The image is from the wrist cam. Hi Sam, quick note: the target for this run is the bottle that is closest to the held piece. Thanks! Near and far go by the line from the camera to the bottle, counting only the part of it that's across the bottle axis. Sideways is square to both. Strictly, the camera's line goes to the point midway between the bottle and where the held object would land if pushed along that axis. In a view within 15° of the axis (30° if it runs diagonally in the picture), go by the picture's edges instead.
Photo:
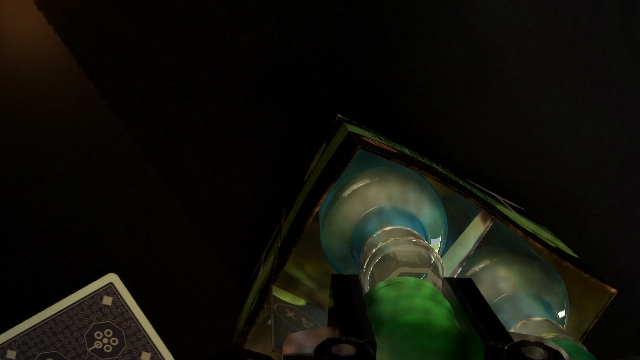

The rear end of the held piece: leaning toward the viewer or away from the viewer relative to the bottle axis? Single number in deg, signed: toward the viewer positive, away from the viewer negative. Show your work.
If it were straight, the held piece would be seen about 26° from end-on
It's seen about 31° from end-on
Its rear end leans 31 - 26 = 5° away from the viewer, so its leading end points toward the viewer
Final answer: -5
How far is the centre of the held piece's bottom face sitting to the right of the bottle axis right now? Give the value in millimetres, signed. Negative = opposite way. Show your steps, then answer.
Leading end at (401,319), bottle at (411,301)
Gap along the axis ≈ 9.7 mm
Pushed straight on, it lands at (396,304)
Its miss has a component of 15.4 px to the left
Scale that way ≈ 3.65 px/mm
Offset = 15.4 / 3.65 = 4.2 mm
Final answer: -4.2
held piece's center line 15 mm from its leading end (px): (412,351)
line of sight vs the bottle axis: 25 degrees
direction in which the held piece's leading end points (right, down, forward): [-0.04, -0.29, 0.96]
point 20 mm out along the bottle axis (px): (424,333)
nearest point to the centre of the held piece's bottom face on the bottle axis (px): (417,315)
